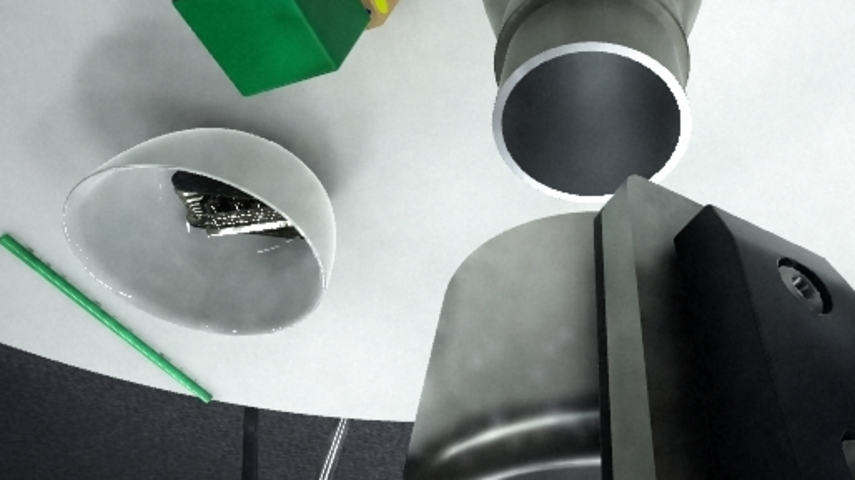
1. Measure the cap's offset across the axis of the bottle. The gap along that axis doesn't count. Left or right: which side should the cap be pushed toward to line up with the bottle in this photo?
left
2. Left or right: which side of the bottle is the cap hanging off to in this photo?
right
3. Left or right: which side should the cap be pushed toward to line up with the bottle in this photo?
left
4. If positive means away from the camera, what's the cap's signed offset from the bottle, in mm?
+8.0 mm
